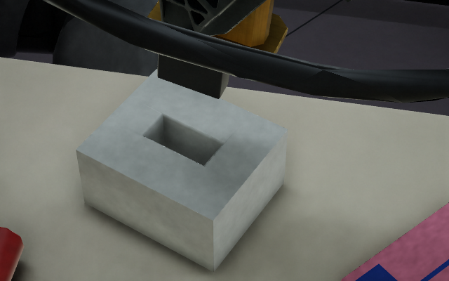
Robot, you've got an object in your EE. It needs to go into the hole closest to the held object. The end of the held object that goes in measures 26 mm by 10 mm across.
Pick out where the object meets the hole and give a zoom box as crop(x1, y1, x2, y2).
crop(90, 30, 270, 210)
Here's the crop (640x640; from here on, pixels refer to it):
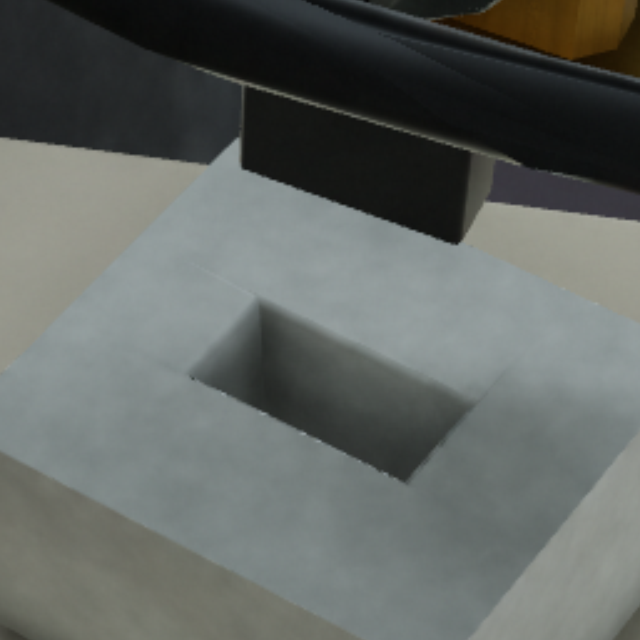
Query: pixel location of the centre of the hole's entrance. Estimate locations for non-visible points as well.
(330, 387)
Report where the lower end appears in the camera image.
(364, 181)
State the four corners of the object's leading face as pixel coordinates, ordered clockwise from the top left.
(273, 112), (493, 190), (458, 253), (234, 172)
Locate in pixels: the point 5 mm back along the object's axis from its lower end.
(367, 149)
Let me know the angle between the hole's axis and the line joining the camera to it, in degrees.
42°
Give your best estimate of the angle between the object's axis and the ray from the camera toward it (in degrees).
43°
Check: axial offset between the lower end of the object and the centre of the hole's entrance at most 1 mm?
No
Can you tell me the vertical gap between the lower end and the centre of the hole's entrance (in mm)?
31 mm
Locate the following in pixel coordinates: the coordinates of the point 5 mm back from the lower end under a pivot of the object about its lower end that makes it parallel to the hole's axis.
(363, 148)
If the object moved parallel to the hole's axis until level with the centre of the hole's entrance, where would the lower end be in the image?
(370, 378)
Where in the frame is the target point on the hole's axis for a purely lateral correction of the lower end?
(321, 191)
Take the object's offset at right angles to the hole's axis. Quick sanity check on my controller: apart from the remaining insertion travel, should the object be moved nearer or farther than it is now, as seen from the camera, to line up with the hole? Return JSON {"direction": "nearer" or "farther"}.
{"direction": "nearer"}
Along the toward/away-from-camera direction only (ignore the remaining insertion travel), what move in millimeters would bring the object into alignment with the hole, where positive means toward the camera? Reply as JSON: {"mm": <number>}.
{"mm": 1}
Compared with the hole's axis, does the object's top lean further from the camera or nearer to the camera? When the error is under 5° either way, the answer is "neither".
neither
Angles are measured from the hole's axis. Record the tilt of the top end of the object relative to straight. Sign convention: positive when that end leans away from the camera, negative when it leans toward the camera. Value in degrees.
-3°
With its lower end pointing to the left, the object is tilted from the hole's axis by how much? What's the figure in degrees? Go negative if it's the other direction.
4
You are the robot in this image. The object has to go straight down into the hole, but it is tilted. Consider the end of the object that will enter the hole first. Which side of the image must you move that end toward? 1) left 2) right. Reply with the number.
2
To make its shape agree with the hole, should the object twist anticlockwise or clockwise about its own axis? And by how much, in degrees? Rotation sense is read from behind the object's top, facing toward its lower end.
Clockwise, 11°
